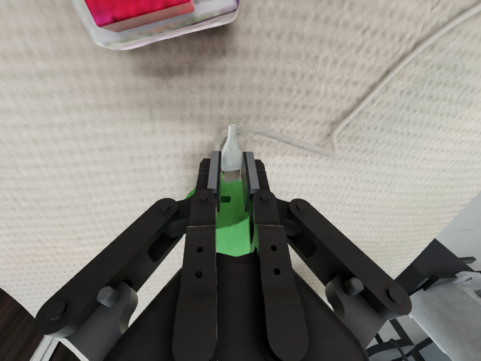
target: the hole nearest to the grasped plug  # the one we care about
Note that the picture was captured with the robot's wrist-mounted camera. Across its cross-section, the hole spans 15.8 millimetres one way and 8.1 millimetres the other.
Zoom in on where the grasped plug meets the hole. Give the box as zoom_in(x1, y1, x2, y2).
zoom_in(150, 100, 290, 240)
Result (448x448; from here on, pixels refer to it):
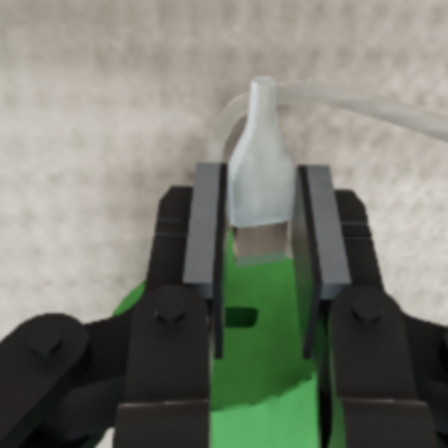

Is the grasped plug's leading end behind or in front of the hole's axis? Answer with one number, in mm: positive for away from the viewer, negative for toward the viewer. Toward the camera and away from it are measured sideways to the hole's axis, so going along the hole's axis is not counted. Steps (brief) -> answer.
Leading end at (259, 260), hole at (226, 317)
Gap along the axis ≈ 14.8 mm
Pushed straight in, it lands at (264, 308)
Its miss has a component of 3.1 px away from the viewer
Scale that way ≈ 2.5 px/mm
Offset = 3.1 / 2.5 = 1.2 mm
=> 1.2

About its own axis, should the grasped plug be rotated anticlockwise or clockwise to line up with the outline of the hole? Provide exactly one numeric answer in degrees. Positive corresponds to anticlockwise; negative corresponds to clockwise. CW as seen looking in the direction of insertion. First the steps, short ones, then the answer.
Across its leading end, its midline runs from (234, 264) to (282, 257)
Matched to the hole, that would run from (234, 258) to (283, 263)
So it's rolled about 24° anticlockwise
=> -24

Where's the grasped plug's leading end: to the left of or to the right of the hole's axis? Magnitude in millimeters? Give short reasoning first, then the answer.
Leading end at (259, 260), hole at (226, 317)
Gap along the axis ≈ 14.8 mm
Pushed straight in, it lands at (264, 308)
Its miss has a component of 38.7 px to the right
Scale that way ≈ 3.98 px/mm
Offset = 38.7 / 3.98 = 9.7 mm
=> right, 9.7 mm

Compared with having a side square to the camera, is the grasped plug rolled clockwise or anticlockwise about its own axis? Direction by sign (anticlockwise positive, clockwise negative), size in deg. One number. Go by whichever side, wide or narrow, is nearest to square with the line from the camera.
17

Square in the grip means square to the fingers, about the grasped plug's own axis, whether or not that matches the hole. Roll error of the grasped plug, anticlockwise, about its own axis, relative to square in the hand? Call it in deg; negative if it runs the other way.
14

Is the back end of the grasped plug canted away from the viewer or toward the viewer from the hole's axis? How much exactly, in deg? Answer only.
toward, 1 degree
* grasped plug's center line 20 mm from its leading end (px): (260, 186)
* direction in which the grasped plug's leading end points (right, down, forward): [-0.05, 0.82, 0.57]
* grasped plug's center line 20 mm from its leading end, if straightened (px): (251, 186)
